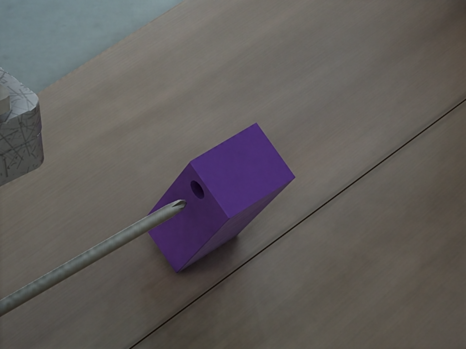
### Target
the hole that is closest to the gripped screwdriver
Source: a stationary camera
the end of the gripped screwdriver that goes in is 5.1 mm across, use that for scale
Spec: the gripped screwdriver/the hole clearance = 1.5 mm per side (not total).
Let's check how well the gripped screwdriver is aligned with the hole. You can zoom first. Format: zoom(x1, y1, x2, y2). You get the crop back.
zoom(130, 160, 230, 260)
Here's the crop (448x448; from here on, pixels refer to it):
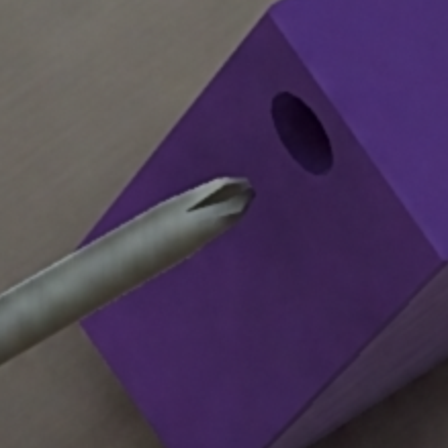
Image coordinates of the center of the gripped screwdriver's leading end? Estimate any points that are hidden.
[250, 186]
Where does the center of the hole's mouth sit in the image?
[301, 133]
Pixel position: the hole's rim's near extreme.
[320, 122]
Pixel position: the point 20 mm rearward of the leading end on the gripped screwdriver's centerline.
[65, 292]
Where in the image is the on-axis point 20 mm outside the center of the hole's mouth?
[121, 241]
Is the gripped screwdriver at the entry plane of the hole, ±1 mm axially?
No
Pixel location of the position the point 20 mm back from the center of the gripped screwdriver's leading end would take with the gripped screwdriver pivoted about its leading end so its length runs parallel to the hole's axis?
[67, 296]
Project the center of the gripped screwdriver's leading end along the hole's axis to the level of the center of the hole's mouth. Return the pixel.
[313, 148]
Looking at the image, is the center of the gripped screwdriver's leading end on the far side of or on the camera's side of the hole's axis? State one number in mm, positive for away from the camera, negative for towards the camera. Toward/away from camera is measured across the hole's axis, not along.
0
